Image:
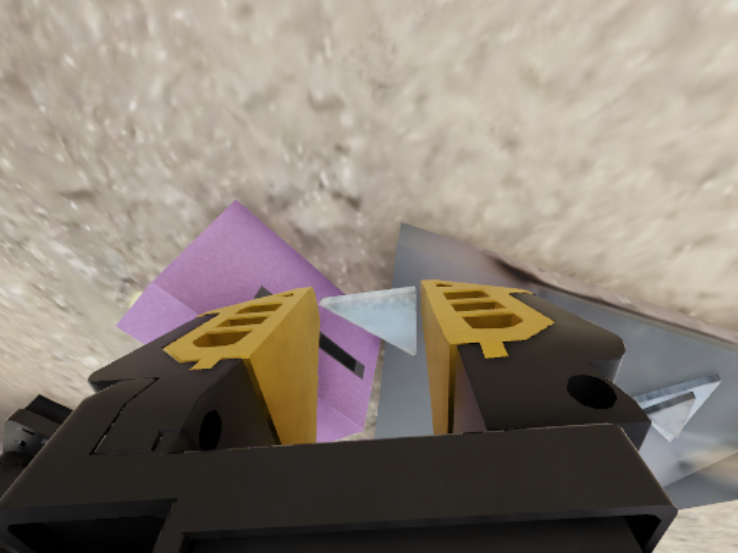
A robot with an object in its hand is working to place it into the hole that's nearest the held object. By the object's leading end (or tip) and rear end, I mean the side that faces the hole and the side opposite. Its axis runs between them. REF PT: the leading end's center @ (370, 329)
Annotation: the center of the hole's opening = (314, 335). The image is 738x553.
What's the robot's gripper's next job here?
Swing the object's rear end 10° down in the image, pivoting on its leading end. Twist it 7° clockwise, as seen from its rear end. Move the object 8.9 mm up in the image and 0.8 mm closer to the camera. Then guide it straight in.
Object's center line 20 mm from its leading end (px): (407, 296)
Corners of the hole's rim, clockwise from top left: (271, 295), (356, 361), (353, 372), (265, 305)

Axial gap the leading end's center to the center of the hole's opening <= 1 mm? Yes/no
No
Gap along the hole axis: 24.7 mm
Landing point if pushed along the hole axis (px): (326, 354)
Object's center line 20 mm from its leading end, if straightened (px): (413, 305)
